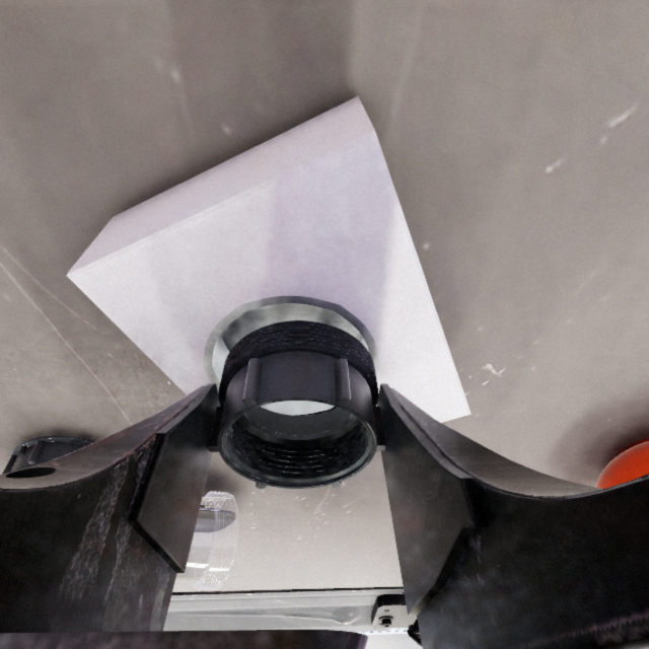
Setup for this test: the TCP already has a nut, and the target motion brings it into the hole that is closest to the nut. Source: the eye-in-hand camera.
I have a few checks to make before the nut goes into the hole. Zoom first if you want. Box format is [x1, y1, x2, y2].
[100, 190, 440, 530]
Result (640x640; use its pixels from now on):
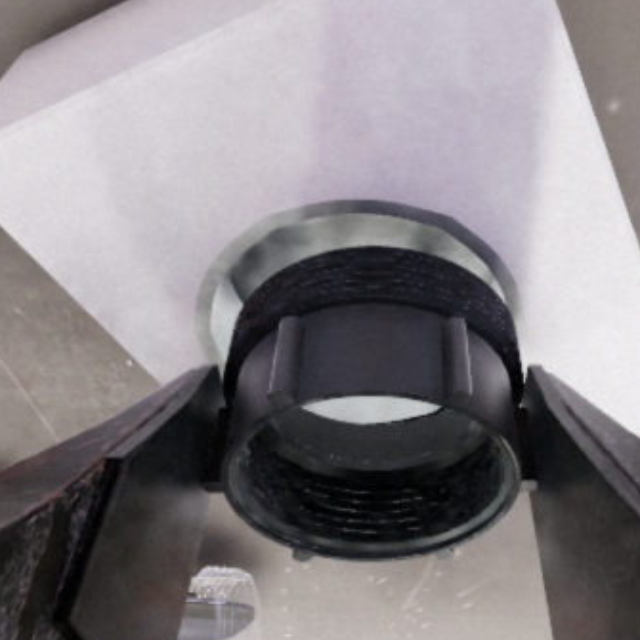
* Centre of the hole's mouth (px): (361, 331)
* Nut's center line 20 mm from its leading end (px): (375, 429)
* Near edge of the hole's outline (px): (361, 211)
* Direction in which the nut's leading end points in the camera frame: [-0.02, -0.65, 0.76]
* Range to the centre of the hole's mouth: 15.6 cm
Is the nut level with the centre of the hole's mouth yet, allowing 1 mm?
Yes
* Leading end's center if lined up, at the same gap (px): (361, 333)
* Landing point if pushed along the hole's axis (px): (377, 346)
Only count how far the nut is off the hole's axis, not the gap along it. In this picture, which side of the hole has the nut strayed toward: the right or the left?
It has strayed toward the right.
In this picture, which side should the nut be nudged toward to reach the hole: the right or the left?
It should be nudged toward the left.
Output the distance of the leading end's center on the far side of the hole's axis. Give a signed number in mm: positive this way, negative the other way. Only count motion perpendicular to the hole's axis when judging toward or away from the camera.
4.3
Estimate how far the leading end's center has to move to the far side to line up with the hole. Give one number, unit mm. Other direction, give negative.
-4.3
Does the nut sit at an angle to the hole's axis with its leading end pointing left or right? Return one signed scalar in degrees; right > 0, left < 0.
0.9
